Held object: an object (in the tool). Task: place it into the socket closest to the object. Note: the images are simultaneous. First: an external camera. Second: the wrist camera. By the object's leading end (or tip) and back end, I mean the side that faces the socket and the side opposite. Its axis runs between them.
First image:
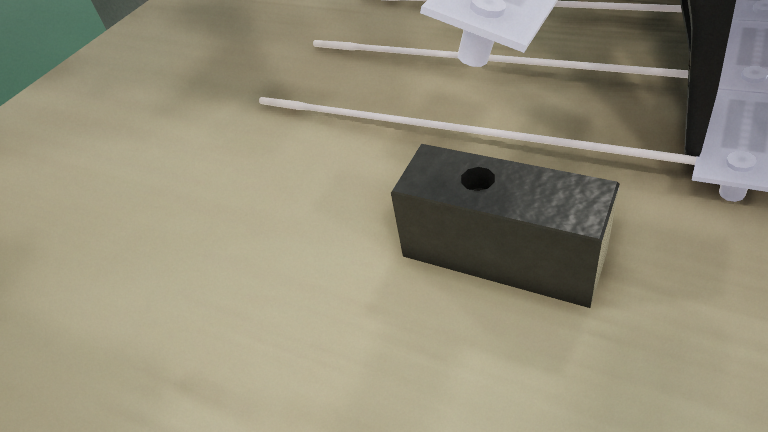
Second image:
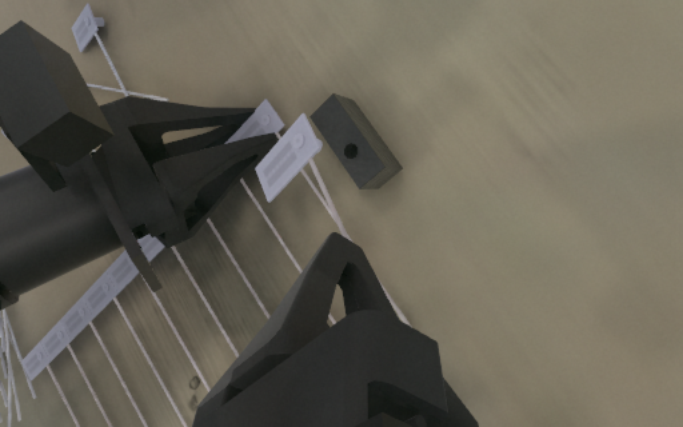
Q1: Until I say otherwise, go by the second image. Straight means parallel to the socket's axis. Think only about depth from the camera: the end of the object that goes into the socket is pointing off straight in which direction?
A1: Toward the camera
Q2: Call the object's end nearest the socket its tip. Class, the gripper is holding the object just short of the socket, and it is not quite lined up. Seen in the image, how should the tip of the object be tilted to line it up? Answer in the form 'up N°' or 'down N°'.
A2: up 6°
